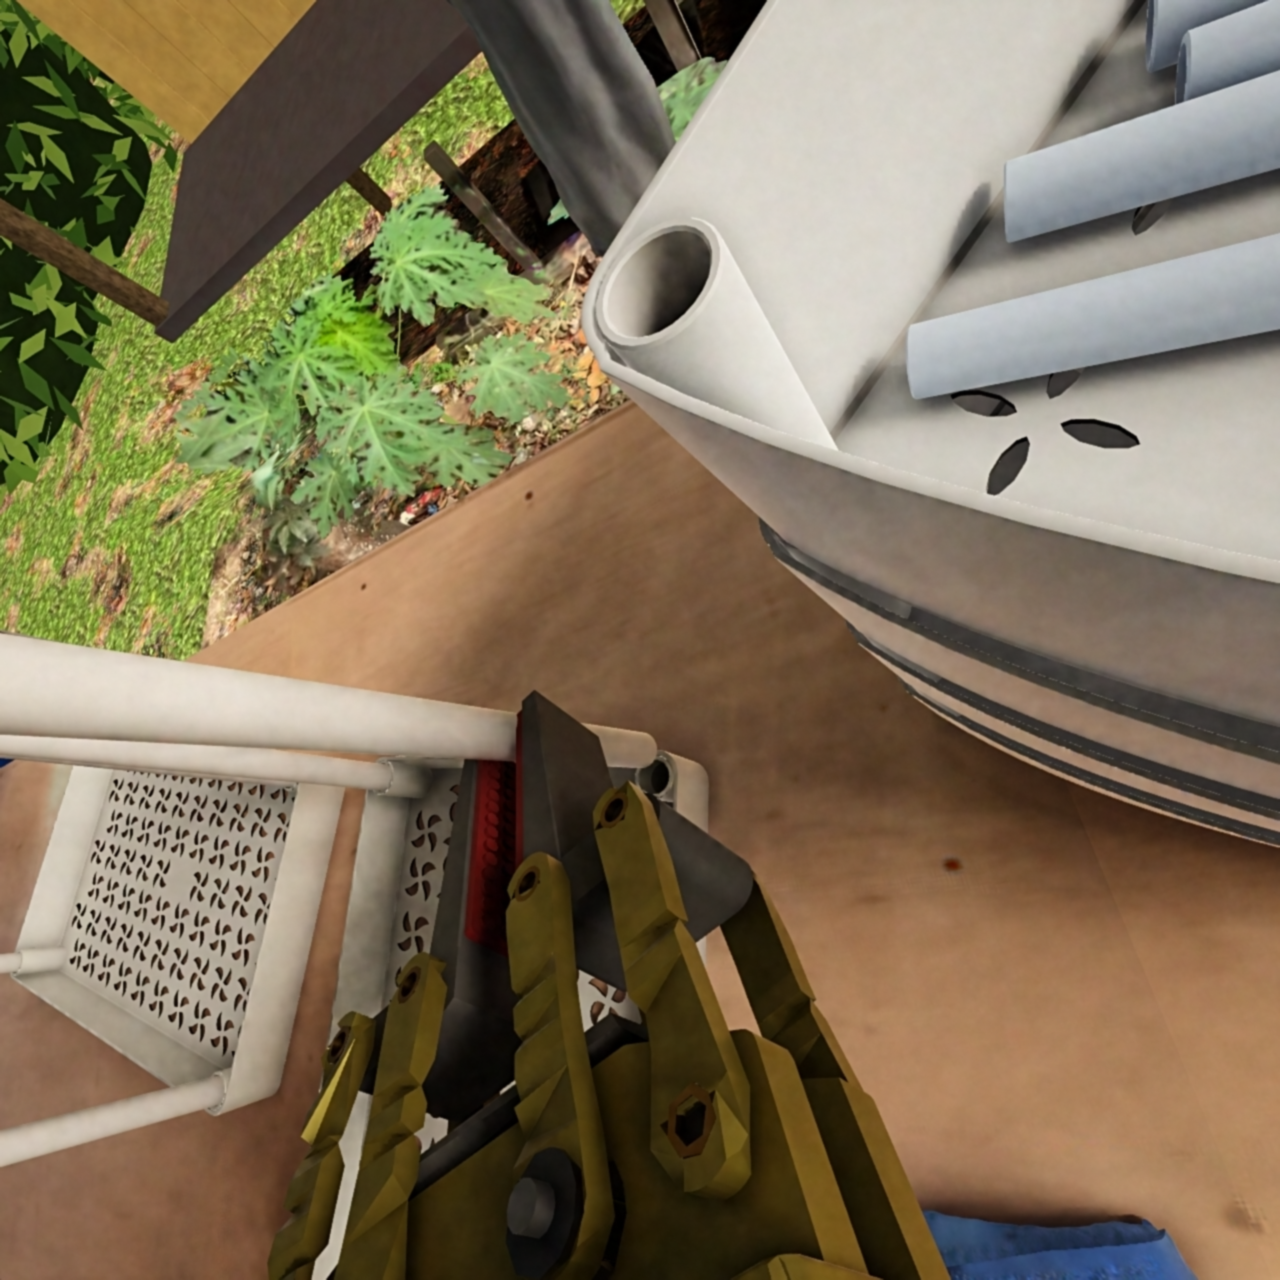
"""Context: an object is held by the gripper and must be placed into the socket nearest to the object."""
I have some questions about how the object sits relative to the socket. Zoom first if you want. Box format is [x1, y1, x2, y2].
[590, 710, 710, 830]
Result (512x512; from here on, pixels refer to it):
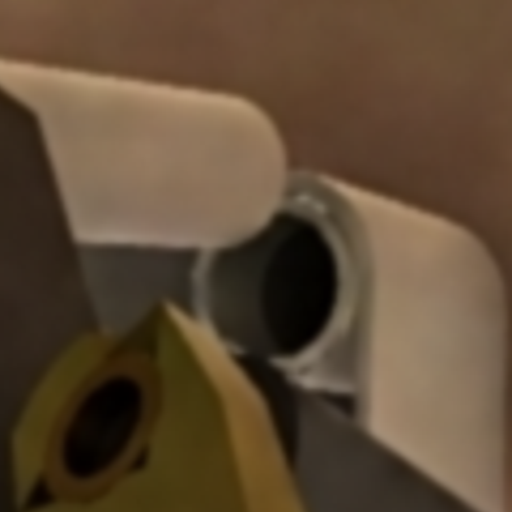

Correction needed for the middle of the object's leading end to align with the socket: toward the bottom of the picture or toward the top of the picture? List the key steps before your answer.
Leading end at (220, 171), socket at (271, 284)
Gap along the axis ≈ 13.8 mm
Pushed straight in, it lands at (303, 191)
Its miss has a component of 97.3 px toward the top of the picture
Scale that way ≈ 11.94 px/mm
Offset = 97.3 / 11.94 = 8.1 mm
Answer: down

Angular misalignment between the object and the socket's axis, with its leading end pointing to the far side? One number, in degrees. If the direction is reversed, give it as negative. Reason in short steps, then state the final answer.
If it were straight, the object would be seen about 32° from end-on
It's seen about 27° from end-on
Its back end leans 32 - 27 = 5° to the near side, so its leading end points to the far side
Answer: 5

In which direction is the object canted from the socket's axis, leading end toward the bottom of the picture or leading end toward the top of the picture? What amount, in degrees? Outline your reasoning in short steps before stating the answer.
Leading end at (220, 171)
10 mm back along its center line: (162, 165)
If it were straight, that would be at (155, 155)
The difference has a component of 8.5 px toward the bottom of the picture
At about 12.94 px/mm, that's 8.5 / 12.94 = 0.7 mm
Its back end leans asin(0.7 / 10) = 4° that way, so its leading end points toward the top of the picture
Answer: 4° up

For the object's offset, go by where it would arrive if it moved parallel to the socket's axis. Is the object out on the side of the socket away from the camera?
No

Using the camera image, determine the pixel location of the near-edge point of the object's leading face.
(286, 184)

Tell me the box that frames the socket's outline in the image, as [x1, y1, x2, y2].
[209, 211, 334, 359]

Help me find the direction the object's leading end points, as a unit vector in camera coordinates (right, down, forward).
[0.46, 0.19, 0.87]

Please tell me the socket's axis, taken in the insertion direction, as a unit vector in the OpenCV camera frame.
[0.51, 0.26, 0.82]
